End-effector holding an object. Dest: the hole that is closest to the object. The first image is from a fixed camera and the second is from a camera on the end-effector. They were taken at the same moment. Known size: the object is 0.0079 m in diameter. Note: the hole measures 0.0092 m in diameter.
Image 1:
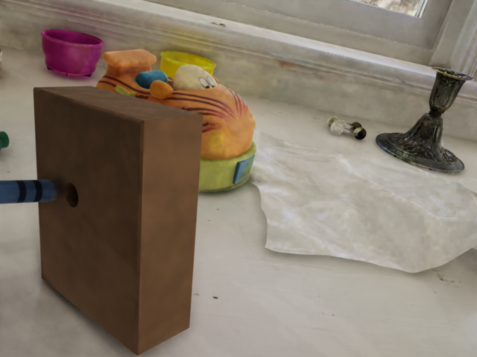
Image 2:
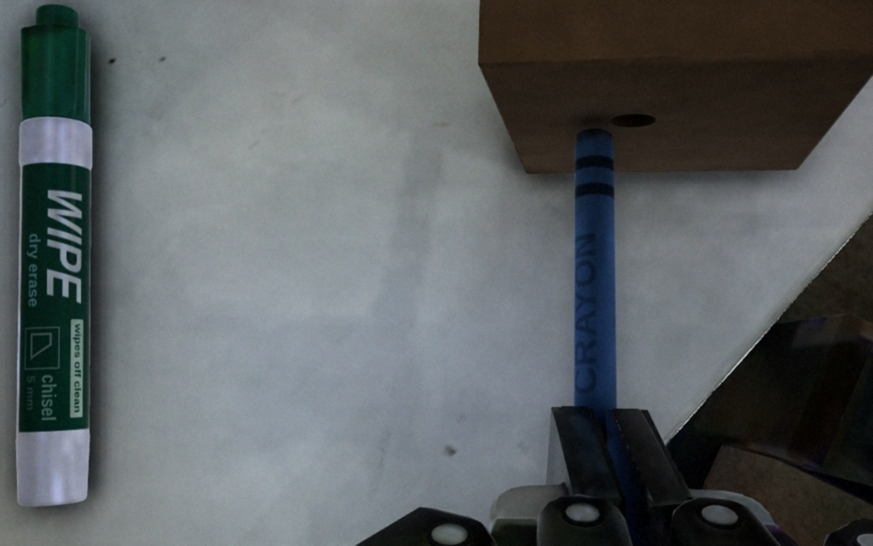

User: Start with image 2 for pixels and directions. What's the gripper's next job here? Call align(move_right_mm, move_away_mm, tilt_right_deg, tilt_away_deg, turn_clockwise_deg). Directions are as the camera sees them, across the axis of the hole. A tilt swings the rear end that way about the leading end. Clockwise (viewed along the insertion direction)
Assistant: align(7.7, 0.0, -1, 10, 0)
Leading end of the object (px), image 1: (53, 190)
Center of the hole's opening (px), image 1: (71, 195)
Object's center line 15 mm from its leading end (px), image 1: (12, 191)
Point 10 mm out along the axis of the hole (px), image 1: (44, 200)
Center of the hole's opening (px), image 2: (632, 120)
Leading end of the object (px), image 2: (594, 135)
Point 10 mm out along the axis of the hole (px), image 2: (632, 169)
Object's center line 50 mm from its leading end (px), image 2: (595, 378)
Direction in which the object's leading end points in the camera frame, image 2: [0.04, -0.96, 0.29]
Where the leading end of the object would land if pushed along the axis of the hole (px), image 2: (594, 121)
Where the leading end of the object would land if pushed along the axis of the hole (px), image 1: (60, 188)
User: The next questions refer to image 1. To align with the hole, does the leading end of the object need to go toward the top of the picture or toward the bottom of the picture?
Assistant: Down
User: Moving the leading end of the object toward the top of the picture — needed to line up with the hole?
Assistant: No
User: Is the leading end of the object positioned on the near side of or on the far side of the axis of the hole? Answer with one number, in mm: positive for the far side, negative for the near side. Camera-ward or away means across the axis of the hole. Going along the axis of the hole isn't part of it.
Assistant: 7.1
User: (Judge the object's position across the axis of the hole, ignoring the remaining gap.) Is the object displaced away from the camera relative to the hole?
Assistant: Yes
